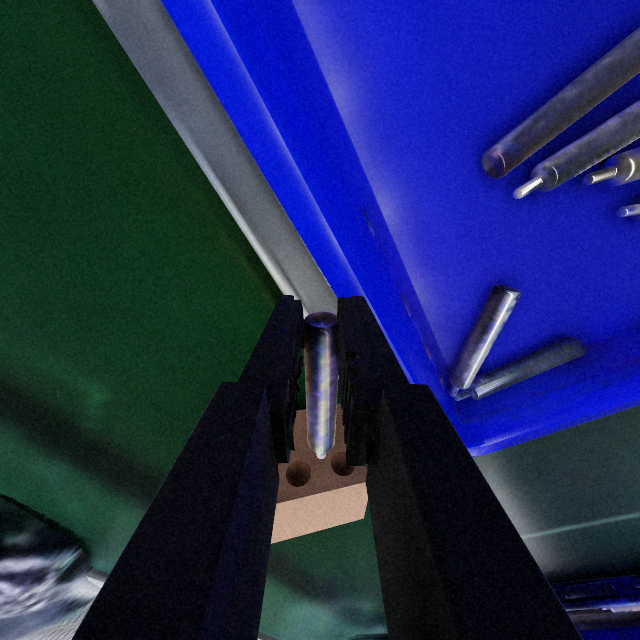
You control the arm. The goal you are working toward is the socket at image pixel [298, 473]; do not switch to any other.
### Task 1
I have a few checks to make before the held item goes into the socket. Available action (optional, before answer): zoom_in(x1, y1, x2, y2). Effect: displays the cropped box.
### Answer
zoom_in(210, 350, 410, 550)
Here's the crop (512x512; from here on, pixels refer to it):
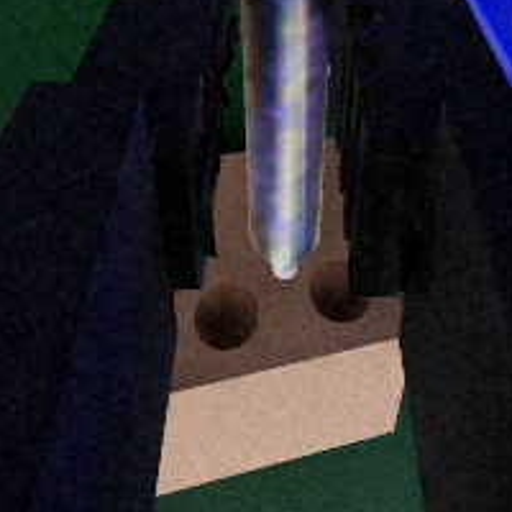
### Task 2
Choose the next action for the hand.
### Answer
Shift the held item 10.4 mm to the left and 9.9 mm away from the viewer. Then push it straight in.
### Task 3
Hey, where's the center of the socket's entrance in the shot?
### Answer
[226, 315]
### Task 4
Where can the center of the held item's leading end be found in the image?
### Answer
[284, 271]
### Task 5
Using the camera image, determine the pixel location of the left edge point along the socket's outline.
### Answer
[193, 316]
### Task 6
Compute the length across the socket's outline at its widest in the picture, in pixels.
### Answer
69
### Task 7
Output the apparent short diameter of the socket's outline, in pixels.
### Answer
63
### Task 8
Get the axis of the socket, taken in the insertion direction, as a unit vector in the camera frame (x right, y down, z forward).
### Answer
[-0.02, 0.88, 0.48]
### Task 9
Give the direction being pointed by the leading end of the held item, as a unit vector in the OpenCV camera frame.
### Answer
[0.00, 0.87, 0.49]
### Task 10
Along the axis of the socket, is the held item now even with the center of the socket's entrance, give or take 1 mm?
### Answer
No
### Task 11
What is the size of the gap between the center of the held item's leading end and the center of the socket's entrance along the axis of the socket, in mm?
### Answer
29.8
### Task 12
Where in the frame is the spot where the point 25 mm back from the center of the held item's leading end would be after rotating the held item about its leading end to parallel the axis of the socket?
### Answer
[287, 165]
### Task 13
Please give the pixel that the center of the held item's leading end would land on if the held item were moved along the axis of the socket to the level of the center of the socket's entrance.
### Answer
[281, 368]
